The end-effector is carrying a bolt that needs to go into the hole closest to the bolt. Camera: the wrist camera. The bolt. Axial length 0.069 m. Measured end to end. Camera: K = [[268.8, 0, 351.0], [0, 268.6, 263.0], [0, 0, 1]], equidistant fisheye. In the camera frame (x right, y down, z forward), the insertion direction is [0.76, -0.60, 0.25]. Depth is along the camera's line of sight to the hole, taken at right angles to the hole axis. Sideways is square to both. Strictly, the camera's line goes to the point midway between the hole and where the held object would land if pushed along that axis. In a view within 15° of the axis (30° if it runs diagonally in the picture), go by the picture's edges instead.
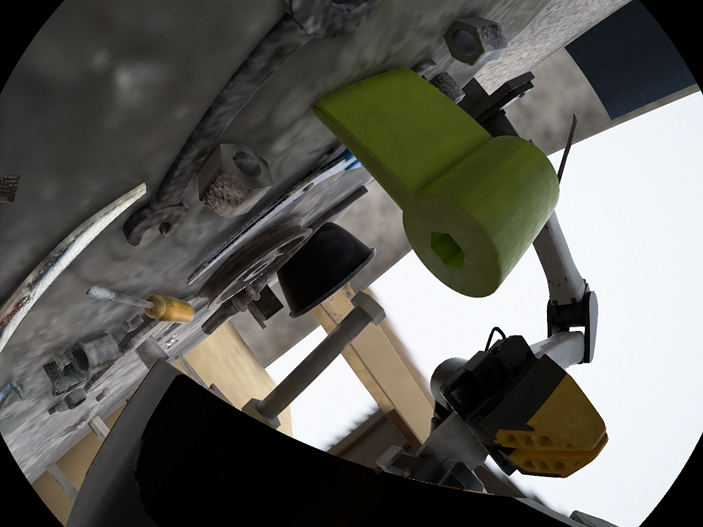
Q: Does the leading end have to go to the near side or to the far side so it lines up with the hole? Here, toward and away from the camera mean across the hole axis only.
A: near side
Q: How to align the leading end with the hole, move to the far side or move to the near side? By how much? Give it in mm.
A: near side, 2.3 mm
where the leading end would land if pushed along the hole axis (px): [438, 245]
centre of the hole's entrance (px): [446, 250]
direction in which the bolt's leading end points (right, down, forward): [0.68, -0.68, 0.27]
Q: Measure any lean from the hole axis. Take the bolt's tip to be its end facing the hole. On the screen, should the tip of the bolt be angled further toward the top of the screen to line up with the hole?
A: No
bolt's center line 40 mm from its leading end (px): [276, 401]
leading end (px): [372, 303]
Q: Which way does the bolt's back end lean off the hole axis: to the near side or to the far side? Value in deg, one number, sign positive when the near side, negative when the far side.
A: 0.0
